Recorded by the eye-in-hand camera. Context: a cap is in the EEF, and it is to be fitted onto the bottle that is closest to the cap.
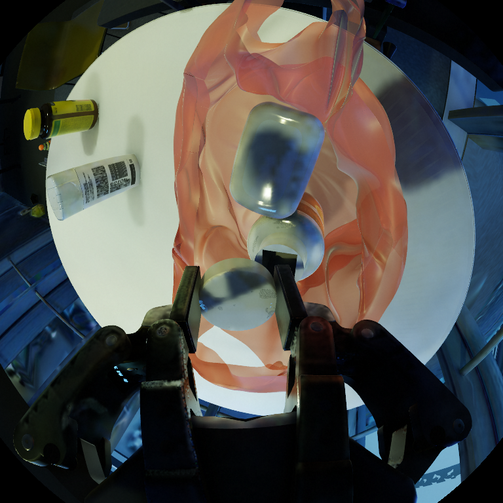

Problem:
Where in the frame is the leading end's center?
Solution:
(237, 290)
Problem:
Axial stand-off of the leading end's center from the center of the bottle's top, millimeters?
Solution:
29 mm
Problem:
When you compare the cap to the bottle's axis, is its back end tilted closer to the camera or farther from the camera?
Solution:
Closer
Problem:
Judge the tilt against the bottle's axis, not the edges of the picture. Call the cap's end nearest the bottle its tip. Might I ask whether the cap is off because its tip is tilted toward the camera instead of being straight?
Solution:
No
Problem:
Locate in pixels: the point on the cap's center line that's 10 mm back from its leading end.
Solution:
(237, 303)
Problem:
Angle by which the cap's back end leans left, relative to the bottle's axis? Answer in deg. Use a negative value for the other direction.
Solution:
-19.3
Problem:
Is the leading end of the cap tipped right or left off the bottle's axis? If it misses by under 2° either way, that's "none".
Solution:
Left
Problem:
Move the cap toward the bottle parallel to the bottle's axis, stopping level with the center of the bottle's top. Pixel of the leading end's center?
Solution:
(252, 262)
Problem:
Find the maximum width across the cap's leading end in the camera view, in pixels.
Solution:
75
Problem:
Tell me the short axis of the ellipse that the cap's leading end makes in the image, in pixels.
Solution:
59
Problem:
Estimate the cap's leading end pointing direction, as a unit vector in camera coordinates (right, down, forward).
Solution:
[-0.08, -0.47, 0.88]
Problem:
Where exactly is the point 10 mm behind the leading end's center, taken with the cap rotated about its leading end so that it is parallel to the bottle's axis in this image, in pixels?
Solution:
(230, 303)
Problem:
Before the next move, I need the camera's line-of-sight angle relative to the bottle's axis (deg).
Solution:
34.8
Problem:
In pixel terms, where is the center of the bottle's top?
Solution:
(278, 266)
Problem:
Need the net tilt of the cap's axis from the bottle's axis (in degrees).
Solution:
21.2
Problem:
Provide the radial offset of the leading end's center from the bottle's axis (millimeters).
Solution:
16
